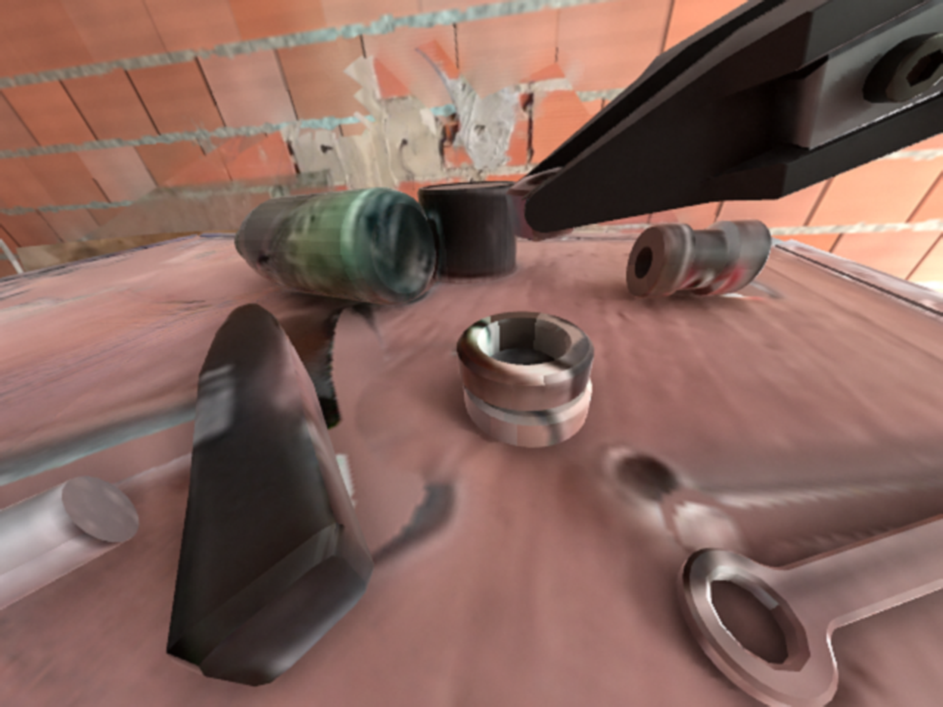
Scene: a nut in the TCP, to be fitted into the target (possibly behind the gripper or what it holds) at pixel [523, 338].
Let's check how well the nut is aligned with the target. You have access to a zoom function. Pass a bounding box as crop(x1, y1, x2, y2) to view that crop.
crop(400, 140, 670, 410)
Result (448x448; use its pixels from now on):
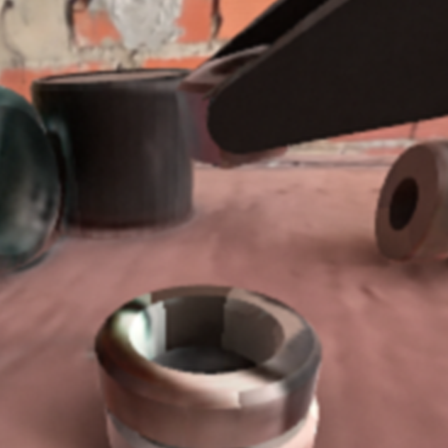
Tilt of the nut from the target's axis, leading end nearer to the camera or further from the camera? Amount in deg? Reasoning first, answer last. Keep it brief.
If it were straight, the nut would be seen about 79° from end-on
It's seen about 71° from end-on
Its top leans 79 - 71 = 8° nearer to the camera, so its leading end points further from the camera
Answer: 8 degrees further
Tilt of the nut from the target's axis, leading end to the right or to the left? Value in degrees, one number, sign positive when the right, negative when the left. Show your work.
Leading end at (247, 146)
10 mm back along its center line: (238, 63)
If it were straight, that would be at (254, 59)
The difference has a component of 16.1 px to the left
At about 8.41 px/mm, that's 16.1 / 8.41 = 1.9 mm
Its top leans asin(1.9 / 10) = 11° that way, so its leading end points to the right
Answer: 11
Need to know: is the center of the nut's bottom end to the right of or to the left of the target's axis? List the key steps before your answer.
Leading end at (247, 146), target at (204, 329)
Gap along the axis ≈ 28.9 mm
Pushed straight in, it lands at (232, 330)
Its miss has a component of 27.8 px to the right
Scale that way ≈ 6.01 px/mm
Offset = 27.8 / 6.01 = 4.6 mm
Answer: Right
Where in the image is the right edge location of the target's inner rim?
(282, 333)
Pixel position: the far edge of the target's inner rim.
(208, 295)
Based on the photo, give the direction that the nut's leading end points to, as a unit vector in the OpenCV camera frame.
[0.28, 0.74, 0.62]
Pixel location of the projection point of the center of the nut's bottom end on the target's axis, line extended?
(212, 147)
